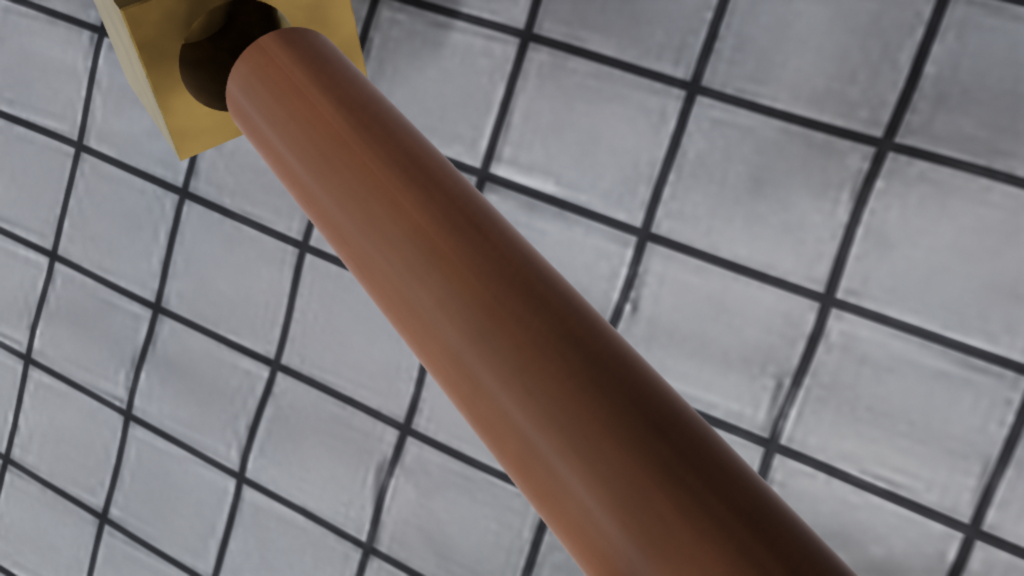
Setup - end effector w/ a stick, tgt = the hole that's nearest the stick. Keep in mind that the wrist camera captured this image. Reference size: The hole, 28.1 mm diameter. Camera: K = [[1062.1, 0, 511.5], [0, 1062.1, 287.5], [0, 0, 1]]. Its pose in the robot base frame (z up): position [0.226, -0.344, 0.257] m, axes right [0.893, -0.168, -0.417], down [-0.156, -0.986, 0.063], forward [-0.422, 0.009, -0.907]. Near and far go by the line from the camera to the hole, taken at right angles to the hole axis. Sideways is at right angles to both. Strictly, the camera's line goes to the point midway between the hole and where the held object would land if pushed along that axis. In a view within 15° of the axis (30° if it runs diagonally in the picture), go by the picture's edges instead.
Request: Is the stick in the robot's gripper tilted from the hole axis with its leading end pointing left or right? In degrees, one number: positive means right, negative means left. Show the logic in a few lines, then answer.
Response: Leading end at [285, 84]
50 mm back along its center line: [401, 217]
If it were straight, that would be at [400, 218]
The difference has a component of 2.2 px right
At about 5.72 px/mm, that's 2.2 / 5.72 = 0.4 mm
Its tail end leans asin(0.4 / 50) = 0° that way
Final answer: 0
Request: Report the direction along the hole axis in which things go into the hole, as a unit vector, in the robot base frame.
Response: [-0.64, 0.67, -0.37]
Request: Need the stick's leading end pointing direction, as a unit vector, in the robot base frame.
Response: [-0.65, 0.67, -0.37]
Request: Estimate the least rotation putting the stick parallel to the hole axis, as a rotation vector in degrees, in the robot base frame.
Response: [0, 0, 0]
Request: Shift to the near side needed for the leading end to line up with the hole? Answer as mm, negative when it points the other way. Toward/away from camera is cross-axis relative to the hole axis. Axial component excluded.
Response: -9.9
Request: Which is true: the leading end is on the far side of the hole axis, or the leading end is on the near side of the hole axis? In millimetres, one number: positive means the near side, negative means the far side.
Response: +9.9
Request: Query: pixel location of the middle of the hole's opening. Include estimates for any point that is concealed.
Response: [239, 57]
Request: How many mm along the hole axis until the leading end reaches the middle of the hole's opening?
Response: 32.2 mm
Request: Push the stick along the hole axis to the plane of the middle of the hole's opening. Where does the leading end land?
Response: [227, 17]
